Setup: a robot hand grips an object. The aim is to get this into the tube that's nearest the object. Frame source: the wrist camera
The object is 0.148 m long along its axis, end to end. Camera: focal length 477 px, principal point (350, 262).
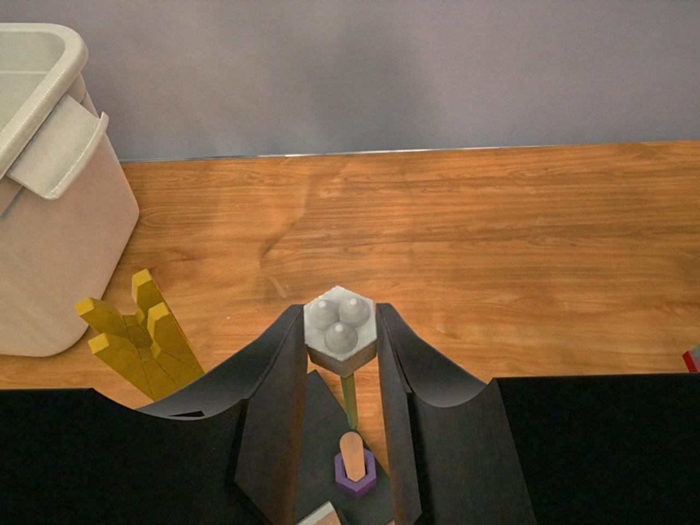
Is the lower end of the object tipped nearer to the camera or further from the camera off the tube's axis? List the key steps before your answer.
Lower end at (353, 425)
50 mm back along its center line: (350, 402)
If it were straight, that would be at (348, 389)
The difference has a component of 13.3 px nearer to the camera
At about 2.23 px/mm, that's 13.3 / 2.23 = 6.0 mm
Its rear end leans asin(6.0 / 50) = 7° that way, so its lower end points further from the camera
Answer: Further
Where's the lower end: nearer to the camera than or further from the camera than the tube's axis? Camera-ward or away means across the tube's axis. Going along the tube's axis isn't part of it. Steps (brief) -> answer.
Lower end at (353, 425), tube at (351, 443)
Gap along the axis ≈ 24.0 mm
Pushed straight in, it lands at (355, 438)
Its miss has a component of 4.0 px further from the camera
Scale that way ≈ 1.83 px/mm
Offset = 4.0 / 1.83 = 2.2 mm
Answer: Further
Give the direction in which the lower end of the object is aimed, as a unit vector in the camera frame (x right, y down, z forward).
[0.03, 0.49, 0.87]
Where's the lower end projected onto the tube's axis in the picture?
(348, 430)
